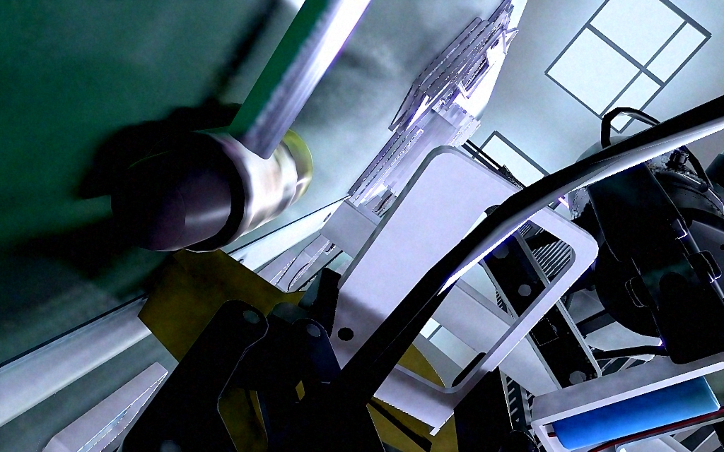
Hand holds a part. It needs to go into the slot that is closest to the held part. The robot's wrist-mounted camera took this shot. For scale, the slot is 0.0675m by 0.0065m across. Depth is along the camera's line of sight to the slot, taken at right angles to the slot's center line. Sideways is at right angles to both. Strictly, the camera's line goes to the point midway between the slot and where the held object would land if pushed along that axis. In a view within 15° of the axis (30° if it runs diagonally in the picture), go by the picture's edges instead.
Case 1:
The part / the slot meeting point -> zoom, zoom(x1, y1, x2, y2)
zoom(190, 142, 500, 452)
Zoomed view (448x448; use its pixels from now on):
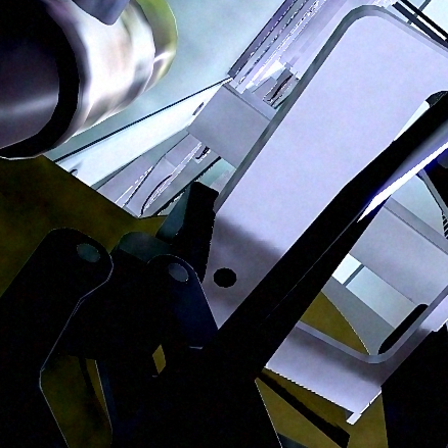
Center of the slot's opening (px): (252,362)
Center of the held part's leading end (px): (249,365)
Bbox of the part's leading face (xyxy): [138, 303, 352, 424]
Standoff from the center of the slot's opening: 3 mm
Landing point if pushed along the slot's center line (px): (243,370)
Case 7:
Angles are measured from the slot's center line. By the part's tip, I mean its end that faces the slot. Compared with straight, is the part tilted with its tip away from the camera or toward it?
It's tilted with its tip toward the camera.
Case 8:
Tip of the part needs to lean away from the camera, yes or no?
Yes
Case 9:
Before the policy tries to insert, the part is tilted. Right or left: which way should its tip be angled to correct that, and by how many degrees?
Left, 5 degrees
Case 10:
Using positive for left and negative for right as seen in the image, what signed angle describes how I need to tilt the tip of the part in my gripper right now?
5°
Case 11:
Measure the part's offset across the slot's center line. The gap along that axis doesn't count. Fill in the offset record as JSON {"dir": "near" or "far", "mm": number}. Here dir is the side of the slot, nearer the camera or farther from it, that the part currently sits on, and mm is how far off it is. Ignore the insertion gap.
{"dir": "near", "mm": 5}
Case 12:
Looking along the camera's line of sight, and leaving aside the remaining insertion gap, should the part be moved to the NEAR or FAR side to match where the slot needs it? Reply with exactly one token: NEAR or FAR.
FAR
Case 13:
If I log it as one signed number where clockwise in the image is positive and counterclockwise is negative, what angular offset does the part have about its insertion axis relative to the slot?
-16°
